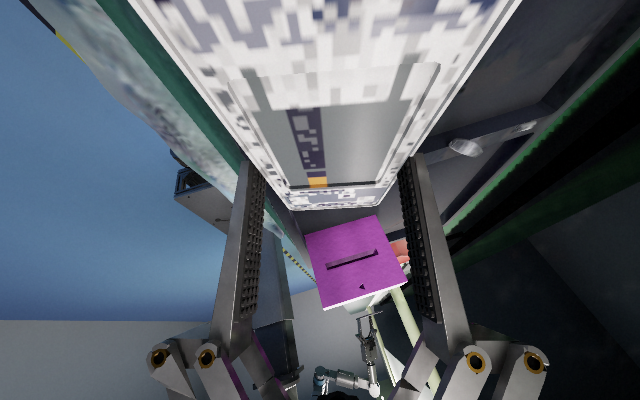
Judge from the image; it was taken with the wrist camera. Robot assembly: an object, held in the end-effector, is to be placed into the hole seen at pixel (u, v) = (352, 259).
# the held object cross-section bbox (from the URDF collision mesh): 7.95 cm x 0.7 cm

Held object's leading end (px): [333, 205]
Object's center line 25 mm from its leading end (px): [333, 195]
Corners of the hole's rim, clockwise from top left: [325, 263], [376, 248], [378, 254], [327, 270]
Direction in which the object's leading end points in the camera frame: [0.07, 0.31, 0.95]
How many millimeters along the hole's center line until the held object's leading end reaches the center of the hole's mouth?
Hard to tell at this size: about 142 to 176 mm. A closer look would settle it.
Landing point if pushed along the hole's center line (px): [335, 256]
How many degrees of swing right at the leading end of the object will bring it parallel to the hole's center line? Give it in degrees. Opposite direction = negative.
2
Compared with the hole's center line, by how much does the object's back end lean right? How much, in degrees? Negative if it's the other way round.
2
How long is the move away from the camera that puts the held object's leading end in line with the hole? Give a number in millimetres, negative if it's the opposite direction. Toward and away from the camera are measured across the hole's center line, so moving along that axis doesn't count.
-1
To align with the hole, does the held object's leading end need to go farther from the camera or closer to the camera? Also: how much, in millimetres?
1 mm closer
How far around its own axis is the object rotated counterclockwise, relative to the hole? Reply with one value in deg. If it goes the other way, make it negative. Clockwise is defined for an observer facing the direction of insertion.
-14
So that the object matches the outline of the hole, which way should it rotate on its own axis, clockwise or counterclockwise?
Counterclockwise
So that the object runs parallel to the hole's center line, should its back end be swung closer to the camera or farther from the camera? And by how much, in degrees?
14° farther
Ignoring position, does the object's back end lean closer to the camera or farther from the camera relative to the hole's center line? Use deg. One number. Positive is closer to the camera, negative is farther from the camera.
14
